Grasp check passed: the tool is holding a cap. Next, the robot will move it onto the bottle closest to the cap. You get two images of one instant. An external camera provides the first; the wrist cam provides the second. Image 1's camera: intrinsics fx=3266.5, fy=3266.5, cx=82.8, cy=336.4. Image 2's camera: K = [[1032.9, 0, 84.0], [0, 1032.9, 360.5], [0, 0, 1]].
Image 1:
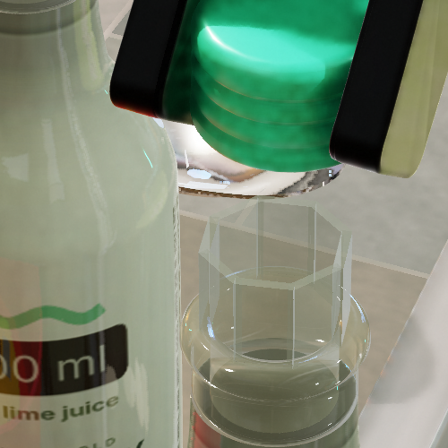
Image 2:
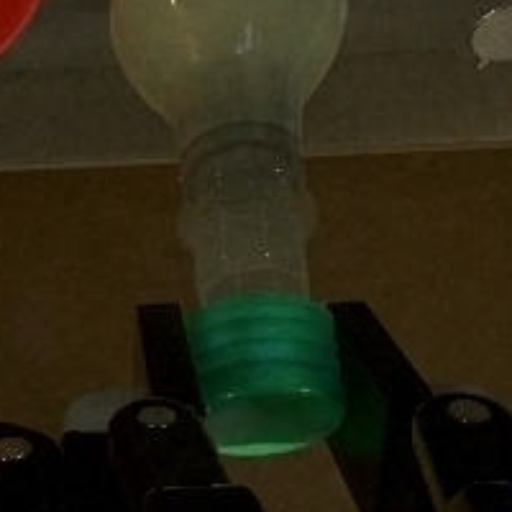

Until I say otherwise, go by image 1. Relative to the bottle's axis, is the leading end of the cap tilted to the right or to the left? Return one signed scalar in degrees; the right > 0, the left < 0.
-1

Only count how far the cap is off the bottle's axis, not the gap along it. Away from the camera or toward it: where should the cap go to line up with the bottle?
Toward it

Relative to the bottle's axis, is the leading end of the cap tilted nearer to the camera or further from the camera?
Further

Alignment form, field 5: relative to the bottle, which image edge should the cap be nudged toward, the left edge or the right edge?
Left edge
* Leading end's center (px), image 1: (288, 114)
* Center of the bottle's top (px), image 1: (275, 241)
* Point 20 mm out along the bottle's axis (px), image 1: (276, 118)
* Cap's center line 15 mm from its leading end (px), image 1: (291, 22)
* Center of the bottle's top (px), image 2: (254, 296)
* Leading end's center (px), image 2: (253, 330)
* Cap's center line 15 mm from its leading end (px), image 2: (263, 416)
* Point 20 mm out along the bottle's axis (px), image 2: (264, 398)
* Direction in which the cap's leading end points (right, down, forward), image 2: [-0.03, -0.89, 0.45]
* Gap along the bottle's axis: 13.0 mm
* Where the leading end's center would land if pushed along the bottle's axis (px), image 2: (246, 263)
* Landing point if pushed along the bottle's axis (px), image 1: (287, 193)
